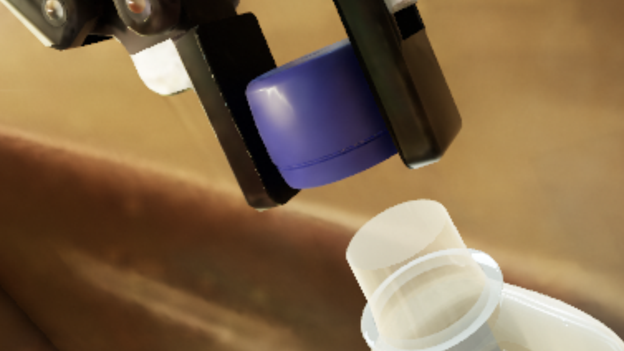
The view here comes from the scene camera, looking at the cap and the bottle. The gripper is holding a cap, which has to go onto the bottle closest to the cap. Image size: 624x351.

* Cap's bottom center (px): [355, 156]
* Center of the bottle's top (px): [395, 232]
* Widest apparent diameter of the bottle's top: 110 px
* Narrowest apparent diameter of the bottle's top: 53 px
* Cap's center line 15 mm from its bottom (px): [325, 88]
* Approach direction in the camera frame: [0.41, 0.83, 0.37]
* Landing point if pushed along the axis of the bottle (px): [393, 229]
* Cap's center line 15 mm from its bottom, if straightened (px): [321, 92]
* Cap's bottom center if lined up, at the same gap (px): [357, 159]
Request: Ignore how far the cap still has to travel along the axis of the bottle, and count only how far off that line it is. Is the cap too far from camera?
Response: Yes
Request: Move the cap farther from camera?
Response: No
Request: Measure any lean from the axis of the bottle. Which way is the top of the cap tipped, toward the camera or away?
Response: away
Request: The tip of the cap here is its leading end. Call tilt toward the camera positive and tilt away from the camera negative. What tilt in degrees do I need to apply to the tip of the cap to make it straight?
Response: -9°
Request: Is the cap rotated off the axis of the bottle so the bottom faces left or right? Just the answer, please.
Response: Left
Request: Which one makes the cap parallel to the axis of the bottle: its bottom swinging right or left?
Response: Right
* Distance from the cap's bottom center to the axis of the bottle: 1.7 mm
